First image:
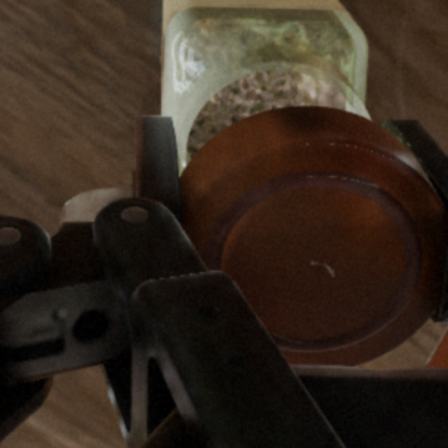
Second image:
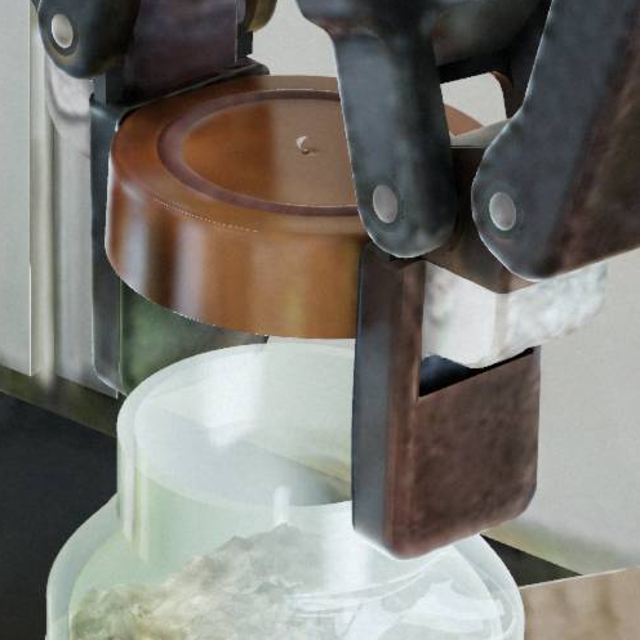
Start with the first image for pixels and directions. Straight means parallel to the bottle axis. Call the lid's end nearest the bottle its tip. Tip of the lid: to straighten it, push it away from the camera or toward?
Away
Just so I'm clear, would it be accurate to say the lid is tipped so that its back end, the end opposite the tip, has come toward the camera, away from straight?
No
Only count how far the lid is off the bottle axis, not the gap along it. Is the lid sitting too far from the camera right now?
Yes
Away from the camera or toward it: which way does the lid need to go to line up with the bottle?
toward
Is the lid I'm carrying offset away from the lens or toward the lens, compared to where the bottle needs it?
It's offset away from the lens.
